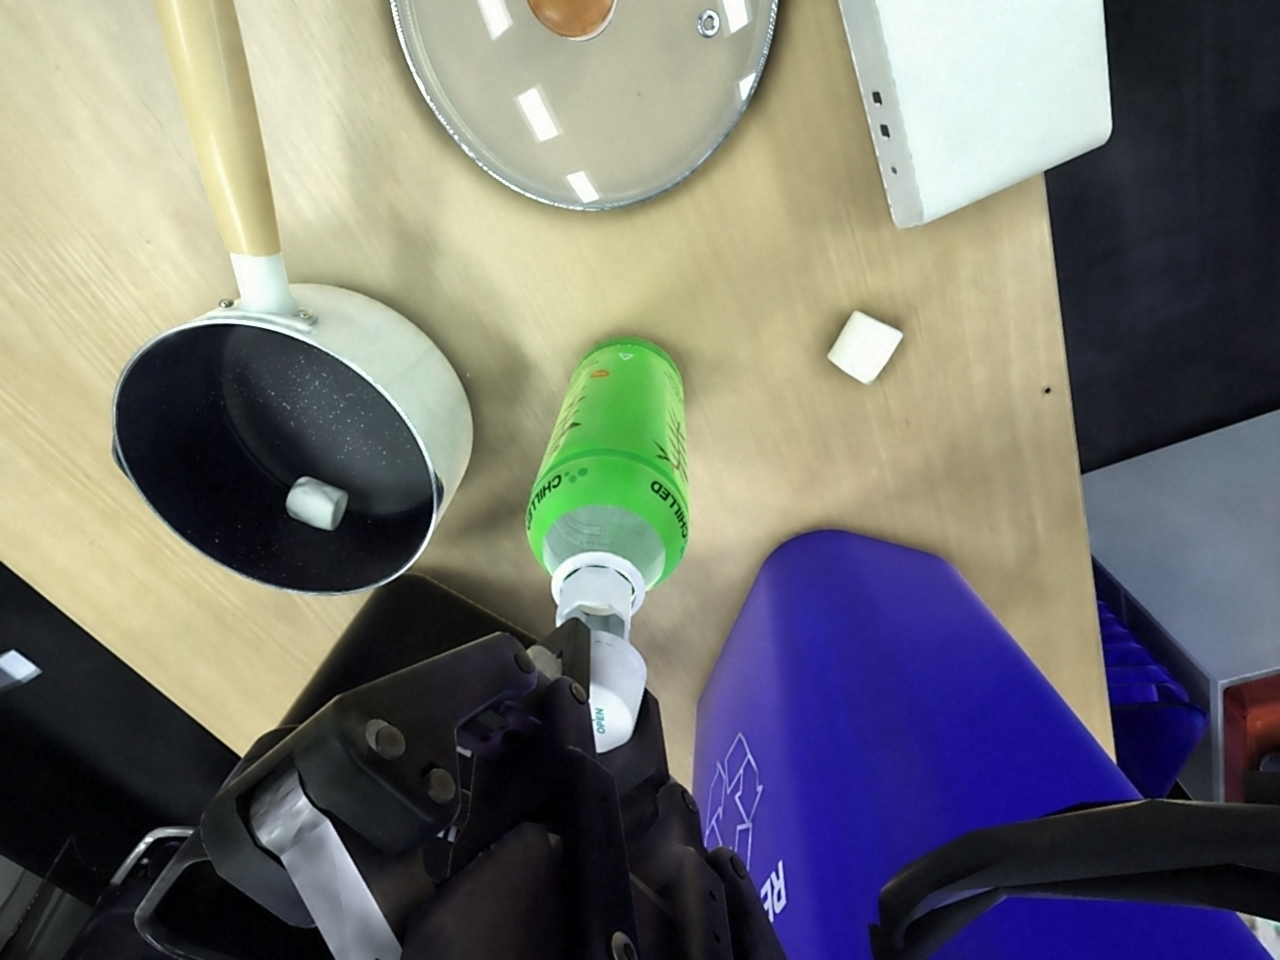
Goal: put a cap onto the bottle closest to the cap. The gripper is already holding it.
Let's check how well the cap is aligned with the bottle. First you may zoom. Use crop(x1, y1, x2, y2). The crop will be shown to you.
crop(530, 540, 720, 730)
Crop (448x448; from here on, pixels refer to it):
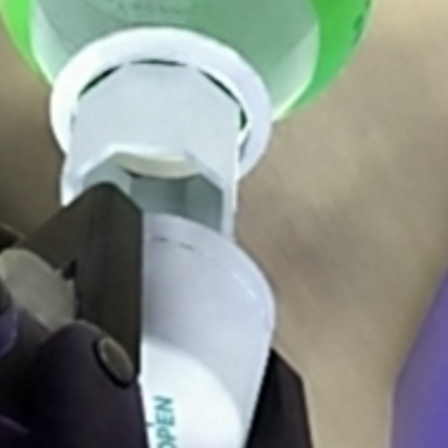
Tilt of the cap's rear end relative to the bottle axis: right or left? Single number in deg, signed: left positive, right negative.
+9
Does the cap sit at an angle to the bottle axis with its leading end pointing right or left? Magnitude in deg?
right, 9 degrees
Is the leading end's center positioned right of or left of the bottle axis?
right
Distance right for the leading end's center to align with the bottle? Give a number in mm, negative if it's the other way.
-3.9
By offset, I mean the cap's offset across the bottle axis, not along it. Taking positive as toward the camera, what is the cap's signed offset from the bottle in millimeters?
-7.2 mm
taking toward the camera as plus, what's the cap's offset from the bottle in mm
-7.2 mm
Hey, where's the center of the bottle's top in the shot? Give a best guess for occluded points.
(147, 209)
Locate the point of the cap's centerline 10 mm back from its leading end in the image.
(146, 354)
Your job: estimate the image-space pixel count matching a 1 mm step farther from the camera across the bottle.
5.4
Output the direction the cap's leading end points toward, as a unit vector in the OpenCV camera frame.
[0.19, -0.47, 0.86]
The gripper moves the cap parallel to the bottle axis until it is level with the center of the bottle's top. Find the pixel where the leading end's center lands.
(170, 250)
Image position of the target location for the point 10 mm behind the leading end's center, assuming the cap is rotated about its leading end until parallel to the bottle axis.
(158, 357)
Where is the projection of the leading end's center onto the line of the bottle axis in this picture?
(141, 254)
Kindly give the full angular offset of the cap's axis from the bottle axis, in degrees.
9 degrees
